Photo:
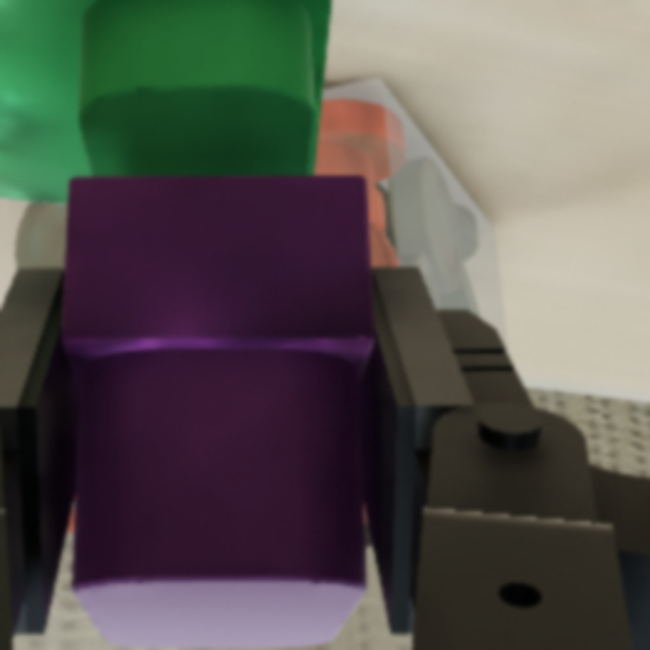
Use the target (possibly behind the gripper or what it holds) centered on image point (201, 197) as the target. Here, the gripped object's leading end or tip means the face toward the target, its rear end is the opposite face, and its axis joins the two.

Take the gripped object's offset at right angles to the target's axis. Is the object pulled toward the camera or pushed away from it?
pulled

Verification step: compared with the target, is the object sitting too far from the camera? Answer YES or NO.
NO

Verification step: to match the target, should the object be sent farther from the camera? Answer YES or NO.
YES

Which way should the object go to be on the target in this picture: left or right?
left

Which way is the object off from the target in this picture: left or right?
right

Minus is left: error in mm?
2 mm
